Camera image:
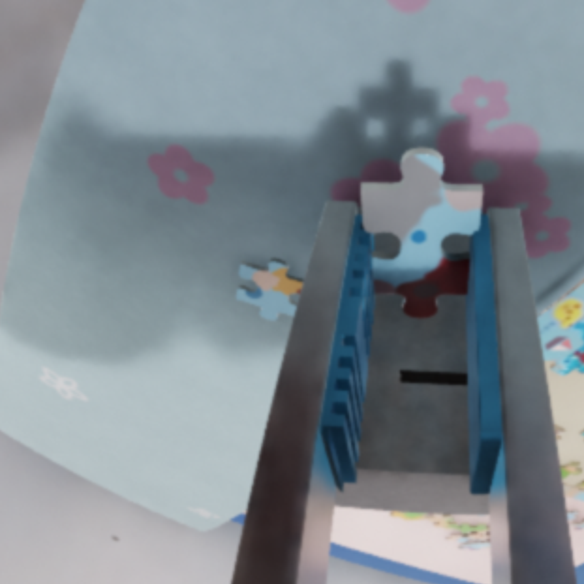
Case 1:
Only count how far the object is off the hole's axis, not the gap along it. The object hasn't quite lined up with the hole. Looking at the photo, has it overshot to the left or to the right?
It has overshot to the left.
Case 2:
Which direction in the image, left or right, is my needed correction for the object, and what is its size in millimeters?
Right, 6.2 mm
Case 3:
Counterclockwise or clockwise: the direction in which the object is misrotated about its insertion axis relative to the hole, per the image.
counterclockwise
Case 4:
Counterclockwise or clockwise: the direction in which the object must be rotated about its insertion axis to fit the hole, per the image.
clockwise
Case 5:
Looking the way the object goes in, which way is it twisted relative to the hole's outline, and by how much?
Counterclockwise, 3°
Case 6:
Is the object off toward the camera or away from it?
away
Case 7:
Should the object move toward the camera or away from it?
toward
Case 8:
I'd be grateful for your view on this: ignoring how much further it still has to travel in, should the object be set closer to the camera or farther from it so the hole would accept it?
closer
